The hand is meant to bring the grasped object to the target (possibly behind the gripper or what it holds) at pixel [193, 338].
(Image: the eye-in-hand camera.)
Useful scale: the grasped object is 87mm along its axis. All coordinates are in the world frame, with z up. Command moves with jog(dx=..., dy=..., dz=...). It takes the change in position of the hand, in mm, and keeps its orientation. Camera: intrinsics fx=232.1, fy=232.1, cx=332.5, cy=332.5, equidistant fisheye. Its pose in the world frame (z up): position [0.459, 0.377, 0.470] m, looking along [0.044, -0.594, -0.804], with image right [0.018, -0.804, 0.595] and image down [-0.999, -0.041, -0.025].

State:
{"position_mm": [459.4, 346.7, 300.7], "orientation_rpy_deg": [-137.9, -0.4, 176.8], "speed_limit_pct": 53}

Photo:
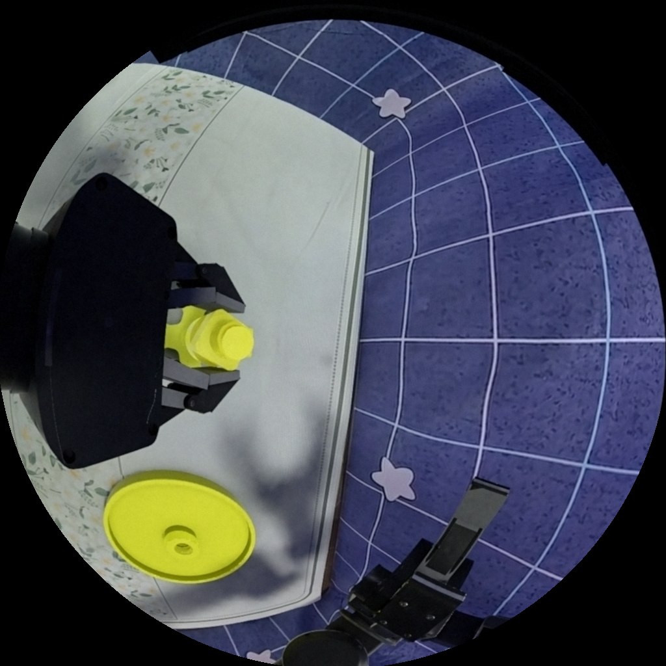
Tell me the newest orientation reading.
[-137.9, -0.4, 176.8]
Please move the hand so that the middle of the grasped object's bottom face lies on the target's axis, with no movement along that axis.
jog(dx=0.3, dy=12.6, dz=0.0)
